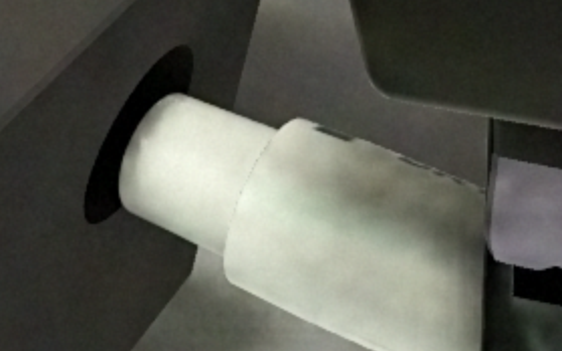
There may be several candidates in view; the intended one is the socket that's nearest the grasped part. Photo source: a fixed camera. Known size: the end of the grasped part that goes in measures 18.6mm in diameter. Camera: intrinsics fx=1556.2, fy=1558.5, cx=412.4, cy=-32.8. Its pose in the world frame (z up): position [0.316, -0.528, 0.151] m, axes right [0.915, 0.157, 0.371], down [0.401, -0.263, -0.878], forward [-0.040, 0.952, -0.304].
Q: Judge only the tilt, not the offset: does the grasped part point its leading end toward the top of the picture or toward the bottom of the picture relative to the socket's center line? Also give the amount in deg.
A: down, 5°
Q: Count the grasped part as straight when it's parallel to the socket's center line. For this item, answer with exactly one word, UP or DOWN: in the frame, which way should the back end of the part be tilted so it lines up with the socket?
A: DOWN
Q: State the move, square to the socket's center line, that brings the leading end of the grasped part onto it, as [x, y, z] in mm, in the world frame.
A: [-0.1, -0.6, 1.4]
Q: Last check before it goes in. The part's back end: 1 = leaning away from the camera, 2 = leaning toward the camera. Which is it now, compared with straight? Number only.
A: 2
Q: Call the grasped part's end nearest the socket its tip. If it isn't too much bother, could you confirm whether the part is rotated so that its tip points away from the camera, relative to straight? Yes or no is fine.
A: Yes
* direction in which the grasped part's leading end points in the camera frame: [-0.90, -0.33, 0.28]
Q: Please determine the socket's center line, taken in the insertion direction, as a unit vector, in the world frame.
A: [-0.99, 0.14, 0.00]
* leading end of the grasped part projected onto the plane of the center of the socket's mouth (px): (138, 144)
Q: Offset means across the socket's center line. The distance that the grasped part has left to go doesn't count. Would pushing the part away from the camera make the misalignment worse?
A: Yes
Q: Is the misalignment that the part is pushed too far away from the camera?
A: Yes
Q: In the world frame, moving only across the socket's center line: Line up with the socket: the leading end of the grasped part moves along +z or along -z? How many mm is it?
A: +z, 1.4 mm
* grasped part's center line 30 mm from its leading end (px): (409, 260)
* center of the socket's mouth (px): (140, 134)
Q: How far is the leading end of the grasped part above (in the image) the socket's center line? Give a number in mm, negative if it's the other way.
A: -1.0
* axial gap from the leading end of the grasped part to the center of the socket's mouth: 1.3 mm
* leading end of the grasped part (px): (149, 149)
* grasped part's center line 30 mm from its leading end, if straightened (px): (404, 285)
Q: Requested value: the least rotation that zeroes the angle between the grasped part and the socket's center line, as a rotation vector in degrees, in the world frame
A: [1, 7, 4]
